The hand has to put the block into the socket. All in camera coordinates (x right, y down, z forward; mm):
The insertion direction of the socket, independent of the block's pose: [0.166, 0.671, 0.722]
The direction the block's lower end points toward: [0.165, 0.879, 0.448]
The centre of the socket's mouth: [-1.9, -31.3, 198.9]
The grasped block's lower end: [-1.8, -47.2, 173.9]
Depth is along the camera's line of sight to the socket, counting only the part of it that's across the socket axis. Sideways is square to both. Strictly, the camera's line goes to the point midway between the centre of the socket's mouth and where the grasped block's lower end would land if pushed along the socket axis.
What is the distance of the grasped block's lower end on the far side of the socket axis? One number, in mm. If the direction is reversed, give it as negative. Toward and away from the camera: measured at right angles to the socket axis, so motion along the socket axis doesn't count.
-6
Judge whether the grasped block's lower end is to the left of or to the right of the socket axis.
right
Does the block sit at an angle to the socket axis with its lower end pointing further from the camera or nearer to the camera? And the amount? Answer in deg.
20° nearer
